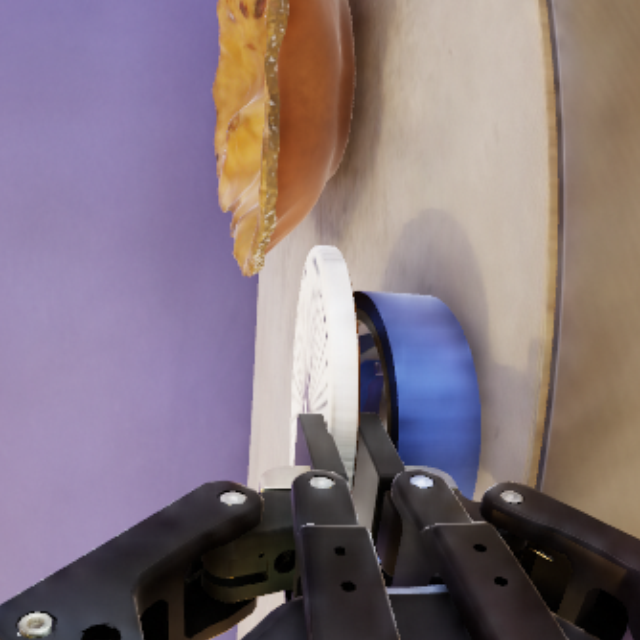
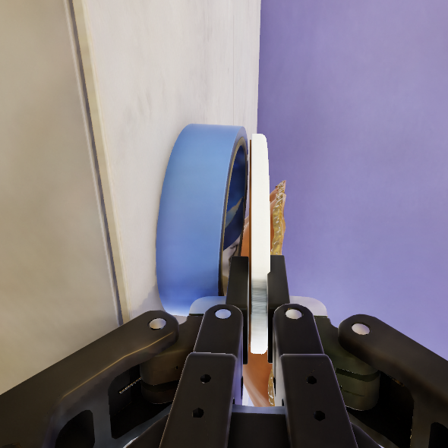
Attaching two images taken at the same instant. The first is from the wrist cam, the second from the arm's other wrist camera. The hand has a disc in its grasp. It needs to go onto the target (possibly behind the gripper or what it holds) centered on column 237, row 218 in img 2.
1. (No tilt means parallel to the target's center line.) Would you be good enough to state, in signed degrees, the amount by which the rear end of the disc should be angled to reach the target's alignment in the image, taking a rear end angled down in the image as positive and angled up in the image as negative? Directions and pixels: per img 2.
+5°

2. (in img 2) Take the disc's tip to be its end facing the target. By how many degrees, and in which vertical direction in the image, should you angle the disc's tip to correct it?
5° up

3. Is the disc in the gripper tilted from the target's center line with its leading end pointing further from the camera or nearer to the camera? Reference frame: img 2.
Nearer

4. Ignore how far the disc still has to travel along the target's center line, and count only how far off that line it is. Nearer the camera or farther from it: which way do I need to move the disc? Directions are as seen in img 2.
Nearer the camera.

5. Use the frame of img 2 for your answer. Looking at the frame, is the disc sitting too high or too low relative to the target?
Too low

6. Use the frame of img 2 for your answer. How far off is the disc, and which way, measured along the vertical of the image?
8.6 mm toward the bottom
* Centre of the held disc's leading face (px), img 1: (329, 408)
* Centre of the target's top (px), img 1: (344, 433)
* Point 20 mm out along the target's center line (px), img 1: (285, 432)
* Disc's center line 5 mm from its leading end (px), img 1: (314, 408)
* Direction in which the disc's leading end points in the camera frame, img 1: [1.00, 0.03, -0.06]
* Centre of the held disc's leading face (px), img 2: (249, 237)
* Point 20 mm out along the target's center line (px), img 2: (277, 222)
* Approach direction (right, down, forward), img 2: [-0.99, -0.07, 0.13]
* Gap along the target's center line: 6.6 mm
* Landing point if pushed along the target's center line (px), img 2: (236, 236)
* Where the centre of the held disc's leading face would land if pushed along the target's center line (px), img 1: (348, 409)

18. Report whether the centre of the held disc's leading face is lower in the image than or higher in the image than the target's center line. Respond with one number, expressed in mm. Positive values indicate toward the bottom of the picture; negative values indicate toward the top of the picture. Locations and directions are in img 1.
-7.9
